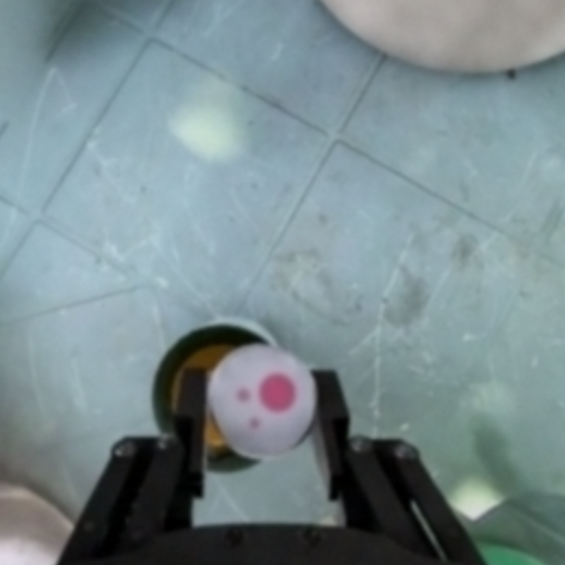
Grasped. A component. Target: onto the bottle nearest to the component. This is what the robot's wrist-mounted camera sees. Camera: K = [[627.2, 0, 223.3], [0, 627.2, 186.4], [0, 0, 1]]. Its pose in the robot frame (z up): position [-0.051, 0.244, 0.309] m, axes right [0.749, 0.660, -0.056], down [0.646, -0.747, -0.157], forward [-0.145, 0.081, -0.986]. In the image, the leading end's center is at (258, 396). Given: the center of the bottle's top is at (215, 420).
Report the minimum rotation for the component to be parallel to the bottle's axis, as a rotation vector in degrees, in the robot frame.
[7, 1, 0]
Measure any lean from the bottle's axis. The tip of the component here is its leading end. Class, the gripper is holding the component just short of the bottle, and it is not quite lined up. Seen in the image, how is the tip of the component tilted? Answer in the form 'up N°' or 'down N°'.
down 6°
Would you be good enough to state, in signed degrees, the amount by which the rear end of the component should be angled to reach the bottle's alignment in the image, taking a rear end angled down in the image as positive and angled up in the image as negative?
+6°
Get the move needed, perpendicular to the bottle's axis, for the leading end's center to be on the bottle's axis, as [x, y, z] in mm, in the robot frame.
[-4.6, -14.0, 0.0]
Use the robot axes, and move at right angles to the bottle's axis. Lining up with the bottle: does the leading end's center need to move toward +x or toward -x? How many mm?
-x, 4.6 mm
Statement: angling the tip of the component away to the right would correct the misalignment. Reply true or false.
true
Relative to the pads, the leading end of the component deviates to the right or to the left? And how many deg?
0°
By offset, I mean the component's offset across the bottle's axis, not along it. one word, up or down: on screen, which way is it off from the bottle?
up
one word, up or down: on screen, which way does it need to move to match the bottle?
down
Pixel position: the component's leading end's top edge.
(257, 344)
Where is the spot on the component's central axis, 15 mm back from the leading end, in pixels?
(262, 400)
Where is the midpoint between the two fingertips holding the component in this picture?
(258, 394)
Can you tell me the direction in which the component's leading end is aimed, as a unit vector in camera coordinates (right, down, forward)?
[-0.01, 0.27, 0.96]
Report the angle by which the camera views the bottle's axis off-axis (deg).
12°
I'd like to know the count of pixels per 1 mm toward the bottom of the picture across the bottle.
3.6
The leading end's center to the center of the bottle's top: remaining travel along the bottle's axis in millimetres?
Hard to tell from nearly end-on: probably 0 to 16 mm. A look from the side would help.
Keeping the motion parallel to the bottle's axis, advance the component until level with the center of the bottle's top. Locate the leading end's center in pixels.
(258, 394)
